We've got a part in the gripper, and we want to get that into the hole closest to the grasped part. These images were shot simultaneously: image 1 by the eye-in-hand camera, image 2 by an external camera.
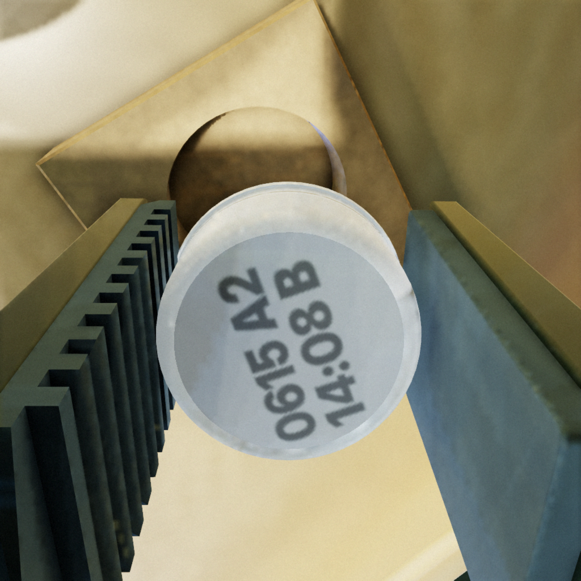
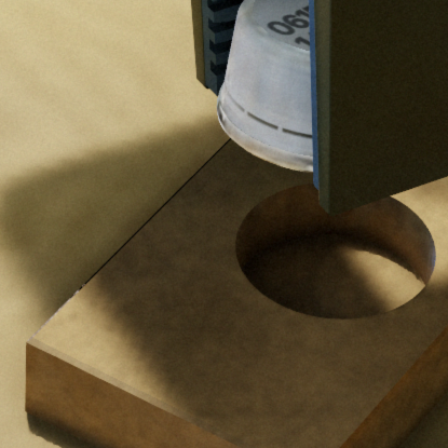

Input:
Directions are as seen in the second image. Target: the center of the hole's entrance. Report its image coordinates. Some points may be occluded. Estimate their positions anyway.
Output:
(335, 249)
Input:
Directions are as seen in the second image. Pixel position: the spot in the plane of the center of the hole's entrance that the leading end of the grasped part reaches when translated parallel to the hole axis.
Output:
(305, 262)
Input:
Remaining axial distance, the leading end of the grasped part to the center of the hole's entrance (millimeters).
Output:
29.5 mm
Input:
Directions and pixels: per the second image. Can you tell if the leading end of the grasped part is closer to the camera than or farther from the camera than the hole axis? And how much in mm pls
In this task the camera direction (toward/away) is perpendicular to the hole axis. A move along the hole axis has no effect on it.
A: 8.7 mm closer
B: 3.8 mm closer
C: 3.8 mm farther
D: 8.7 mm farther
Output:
B
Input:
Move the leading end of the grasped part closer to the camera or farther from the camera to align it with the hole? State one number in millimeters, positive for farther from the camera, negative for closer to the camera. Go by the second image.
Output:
3.8
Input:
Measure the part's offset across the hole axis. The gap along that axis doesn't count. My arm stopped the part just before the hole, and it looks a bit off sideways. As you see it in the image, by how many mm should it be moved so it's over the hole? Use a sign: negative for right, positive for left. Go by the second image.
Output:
-4.7 mm
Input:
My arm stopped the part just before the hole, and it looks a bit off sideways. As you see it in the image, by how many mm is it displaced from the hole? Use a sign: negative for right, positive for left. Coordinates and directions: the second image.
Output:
+4.7 mm
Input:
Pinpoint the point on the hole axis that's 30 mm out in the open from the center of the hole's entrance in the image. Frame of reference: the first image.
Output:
(283, 258)
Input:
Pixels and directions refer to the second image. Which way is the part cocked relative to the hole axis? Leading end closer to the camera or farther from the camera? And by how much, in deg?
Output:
12 degrees closer
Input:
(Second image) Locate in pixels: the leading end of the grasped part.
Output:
(316, 126)
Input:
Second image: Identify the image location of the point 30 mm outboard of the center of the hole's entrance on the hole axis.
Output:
(347, 110)
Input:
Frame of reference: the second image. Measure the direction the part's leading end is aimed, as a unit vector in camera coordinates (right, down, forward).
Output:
[-0.11, 0.86, 0.50]
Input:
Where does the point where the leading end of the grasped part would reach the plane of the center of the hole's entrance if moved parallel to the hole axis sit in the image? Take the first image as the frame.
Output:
(262, 231)
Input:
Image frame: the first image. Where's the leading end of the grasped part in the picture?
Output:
(287, 296)
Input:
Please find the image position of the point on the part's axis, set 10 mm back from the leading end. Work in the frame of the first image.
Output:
(287, 318)
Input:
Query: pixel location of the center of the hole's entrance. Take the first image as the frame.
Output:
(258, 200)
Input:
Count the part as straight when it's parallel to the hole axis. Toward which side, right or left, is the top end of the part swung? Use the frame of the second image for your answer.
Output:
right
